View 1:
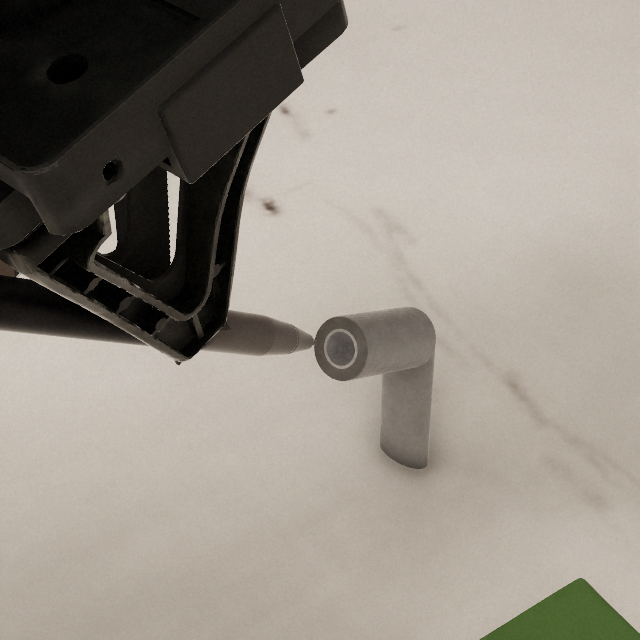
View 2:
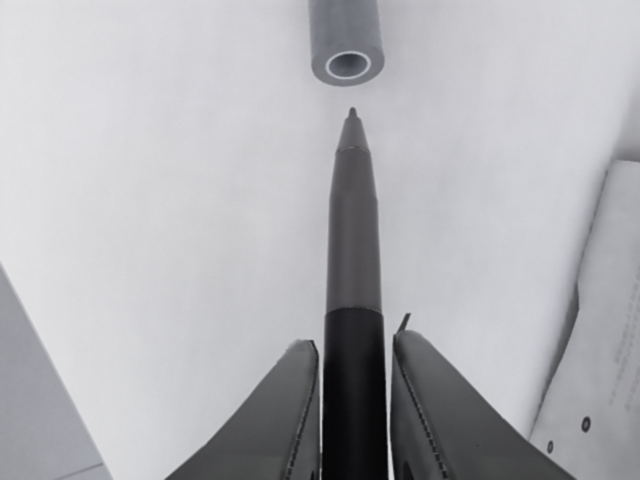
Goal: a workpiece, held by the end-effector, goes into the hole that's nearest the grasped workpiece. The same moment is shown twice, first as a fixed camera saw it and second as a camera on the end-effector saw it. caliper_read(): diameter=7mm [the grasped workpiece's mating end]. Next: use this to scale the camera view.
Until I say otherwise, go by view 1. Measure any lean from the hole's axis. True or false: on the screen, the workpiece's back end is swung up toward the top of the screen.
True

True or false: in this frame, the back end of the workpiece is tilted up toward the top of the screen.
True

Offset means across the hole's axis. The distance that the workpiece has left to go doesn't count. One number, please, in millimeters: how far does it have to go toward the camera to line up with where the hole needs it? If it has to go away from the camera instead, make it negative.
-1.6 mm

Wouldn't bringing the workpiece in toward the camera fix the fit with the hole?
No

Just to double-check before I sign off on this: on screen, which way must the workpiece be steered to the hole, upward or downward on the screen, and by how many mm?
Downward, 2.3 mm

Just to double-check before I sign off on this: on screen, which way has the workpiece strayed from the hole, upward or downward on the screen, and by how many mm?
Upward, 2.3 mm

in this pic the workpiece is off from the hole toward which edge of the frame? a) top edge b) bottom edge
a
